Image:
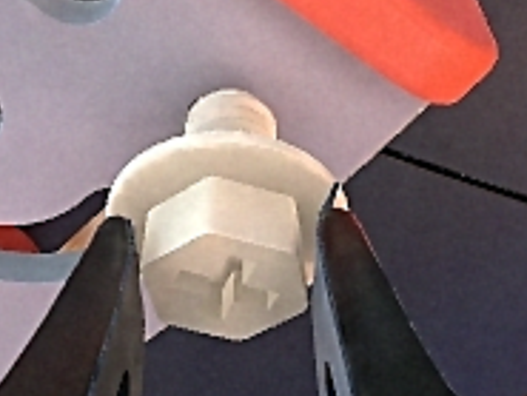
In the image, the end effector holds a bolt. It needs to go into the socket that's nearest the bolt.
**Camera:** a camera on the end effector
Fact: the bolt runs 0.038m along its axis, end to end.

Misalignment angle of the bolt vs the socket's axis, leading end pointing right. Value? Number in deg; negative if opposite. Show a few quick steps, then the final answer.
Leading end at [228, 117]
30 mm back along its center line: [223, 247]
If it were straight, that would be at [220, 238]
The difference has a component of 3.9 px right
At about 7.64 px/mm, that's 3.9 / 7.64 = 0.5 mm
Its back end leans asin(0.5 / 30) = 1° that way, so its leading end points left
Final answer: -1
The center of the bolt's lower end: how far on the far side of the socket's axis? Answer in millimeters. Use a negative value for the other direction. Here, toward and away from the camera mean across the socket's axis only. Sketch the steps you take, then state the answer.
Leading end at [228, 117], socket at [227, 129]
Gap along the axis ≈ 2.0 mm
Pushed straight in, it lands at [229, 111]
Its miss has a component of 18.1 px closer to the camera
Scale that way ≈ 4.85 px/mm
Offset = 18.1 / 4.85 = 3.7 mm
Final answer: -3.7
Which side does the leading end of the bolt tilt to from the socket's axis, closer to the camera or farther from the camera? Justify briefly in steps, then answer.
Leading end at [228, 117]
30 mm back along its center line: [223, 247]
If it were straight, that would be at [220, 238]
The difference has a component of 8.5 px farther from the camera
At about 5.3 px/mm, that's 8.5 / 5.3 = 1.6 mm
Its back end leans asin(1.6 / 30) = 3° that way, so its leading end points closer to the camera
Final answer: closer
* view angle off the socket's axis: 35 degrees
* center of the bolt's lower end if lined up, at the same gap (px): [227, 136]
